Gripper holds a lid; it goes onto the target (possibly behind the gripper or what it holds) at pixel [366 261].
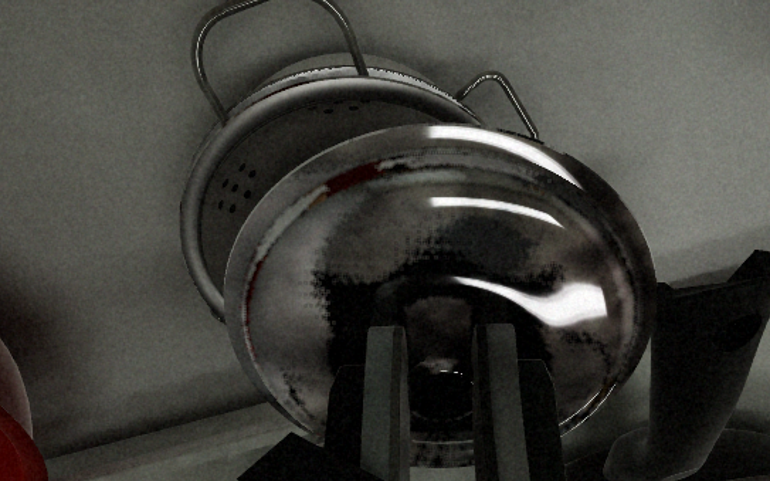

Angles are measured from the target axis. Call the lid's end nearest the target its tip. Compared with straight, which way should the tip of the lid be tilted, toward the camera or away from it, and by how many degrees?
Toward the camera, 5°

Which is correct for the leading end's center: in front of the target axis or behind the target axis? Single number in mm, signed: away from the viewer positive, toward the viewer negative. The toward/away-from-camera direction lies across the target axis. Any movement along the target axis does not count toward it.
-4

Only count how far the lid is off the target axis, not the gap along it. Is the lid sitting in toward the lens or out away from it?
in

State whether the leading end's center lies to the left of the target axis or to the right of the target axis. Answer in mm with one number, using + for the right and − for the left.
16

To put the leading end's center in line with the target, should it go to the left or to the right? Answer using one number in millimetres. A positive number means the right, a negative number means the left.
-16

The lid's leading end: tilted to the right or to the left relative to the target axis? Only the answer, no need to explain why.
Right

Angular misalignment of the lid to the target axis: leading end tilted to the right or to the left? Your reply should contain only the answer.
Right
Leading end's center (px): (440, 339)
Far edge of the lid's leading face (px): (450, 463)
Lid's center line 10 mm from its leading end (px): (441, 369)
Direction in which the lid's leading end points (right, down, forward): [-0.01, -0.65, 0.76]
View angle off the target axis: 35°
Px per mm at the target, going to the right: 3.4

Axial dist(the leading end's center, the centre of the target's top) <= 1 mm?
No
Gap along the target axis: 41 mm
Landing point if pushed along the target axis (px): (419, 243)
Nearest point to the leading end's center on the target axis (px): (374, 361)
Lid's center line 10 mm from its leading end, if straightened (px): (447, 371)
